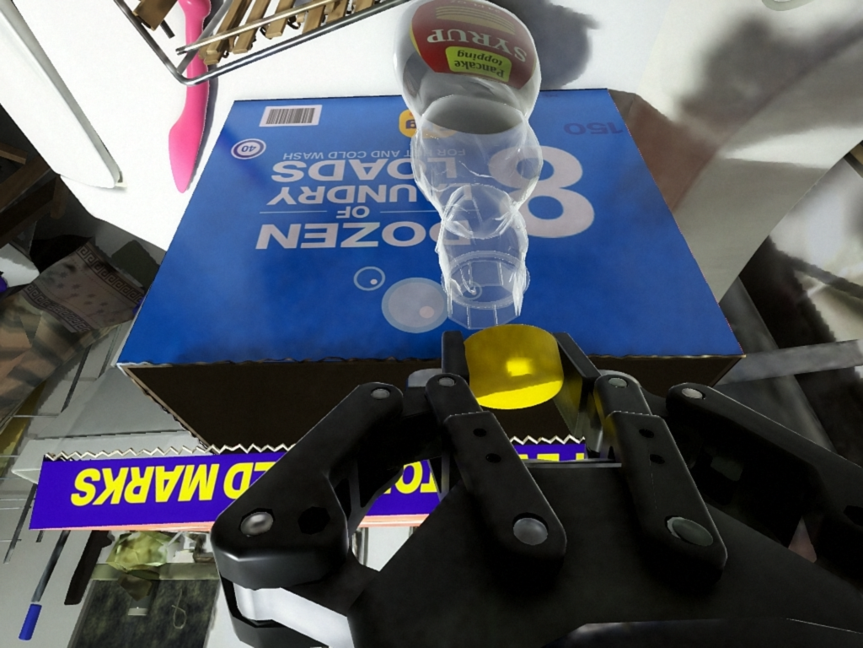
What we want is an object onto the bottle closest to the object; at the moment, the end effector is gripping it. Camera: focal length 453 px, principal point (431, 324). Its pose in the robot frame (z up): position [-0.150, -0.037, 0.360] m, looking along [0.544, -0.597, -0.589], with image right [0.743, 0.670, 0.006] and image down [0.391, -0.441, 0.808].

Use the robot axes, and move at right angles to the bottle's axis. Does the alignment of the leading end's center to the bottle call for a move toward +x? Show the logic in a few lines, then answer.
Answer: Move to the right ≈ -6.7 mm, along [0.61, 0.79, 0.00]
Move further from the camera ≈ -0.7 mm, along [0.79, -0.61, 0.00]
x: -6.7 × 0.61 + -0.7 × 0.79 = -4.6 mm
So: No

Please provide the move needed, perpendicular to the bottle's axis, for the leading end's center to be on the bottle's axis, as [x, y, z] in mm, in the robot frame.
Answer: [-4.6, -4.9, 0.0]

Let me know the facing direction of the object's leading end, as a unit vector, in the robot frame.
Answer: [-0.01, 0.00, -1.00]

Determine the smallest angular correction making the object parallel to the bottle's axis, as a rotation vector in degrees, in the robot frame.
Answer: [0, -1, 0]

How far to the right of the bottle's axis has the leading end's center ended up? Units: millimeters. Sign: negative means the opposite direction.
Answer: 6.7

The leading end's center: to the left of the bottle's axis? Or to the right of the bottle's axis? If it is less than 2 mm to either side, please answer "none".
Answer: Right

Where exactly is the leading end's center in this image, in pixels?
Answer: (507, 350)

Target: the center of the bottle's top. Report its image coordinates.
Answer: (484, 308)

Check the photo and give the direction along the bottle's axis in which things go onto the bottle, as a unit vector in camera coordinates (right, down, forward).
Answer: [-0.01, -0.81, 0.59]

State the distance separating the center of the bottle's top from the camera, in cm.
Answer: 17.7 cm

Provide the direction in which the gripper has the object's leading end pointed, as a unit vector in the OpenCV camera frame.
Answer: [-0.02, -0.81, 0.58]

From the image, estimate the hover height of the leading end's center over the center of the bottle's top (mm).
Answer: 20.1

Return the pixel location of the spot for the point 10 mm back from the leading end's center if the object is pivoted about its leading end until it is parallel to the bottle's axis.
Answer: (510, 375)

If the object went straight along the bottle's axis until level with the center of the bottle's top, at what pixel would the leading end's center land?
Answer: (502, 307)
